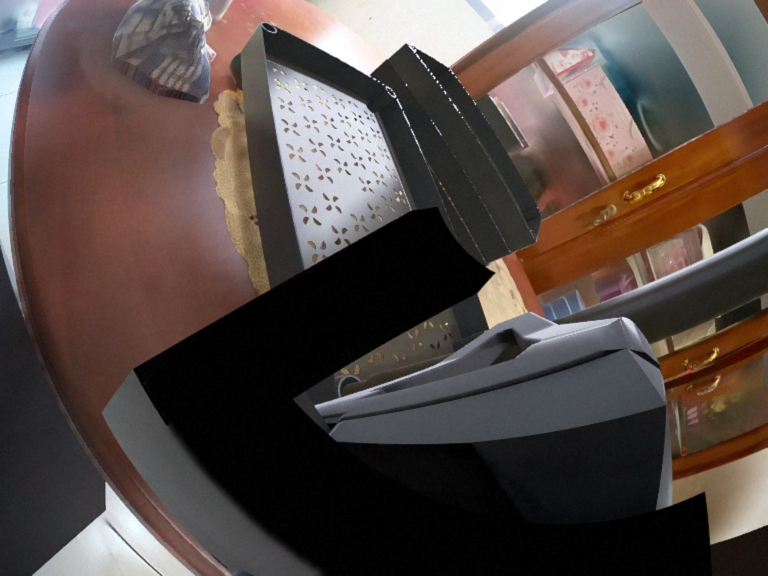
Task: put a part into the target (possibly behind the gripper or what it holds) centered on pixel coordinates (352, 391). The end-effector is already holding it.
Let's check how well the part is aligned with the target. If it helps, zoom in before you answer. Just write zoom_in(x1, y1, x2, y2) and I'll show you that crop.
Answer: zoom_in(290, 340, 390, 440)
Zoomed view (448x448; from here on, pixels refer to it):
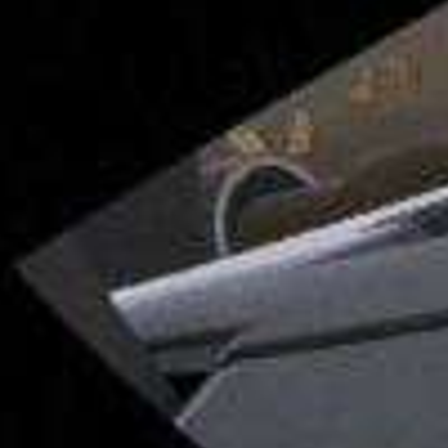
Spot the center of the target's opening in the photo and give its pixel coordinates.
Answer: (278, 232)
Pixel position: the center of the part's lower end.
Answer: (276, 259)
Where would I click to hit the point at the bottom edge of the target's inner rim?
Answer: (292, 296)
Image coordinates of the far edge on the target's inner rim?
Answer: (324, 223)
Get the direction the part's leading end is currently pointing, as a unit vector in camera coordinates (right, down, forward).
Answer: [-0.72, 0.35, 0.60]
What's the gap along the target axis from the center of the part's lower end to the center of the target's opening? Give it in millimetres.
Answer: 1 mm
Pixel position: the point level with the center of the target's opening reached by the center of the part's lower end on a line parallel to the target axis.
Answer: (268, 261)
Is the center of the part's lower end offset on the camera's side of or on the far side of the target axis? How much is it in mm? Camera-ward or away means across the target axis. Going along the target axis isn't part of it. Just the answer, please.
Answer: Camera's side, 2 mm
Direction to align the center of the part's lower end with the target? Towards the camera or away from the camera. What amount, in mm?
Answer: Away, 2 mm
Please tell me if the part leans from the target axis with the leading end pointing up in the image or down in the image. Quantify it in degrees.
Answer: 0 degrees
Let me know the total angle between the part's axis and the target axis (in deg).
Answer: 1 degree
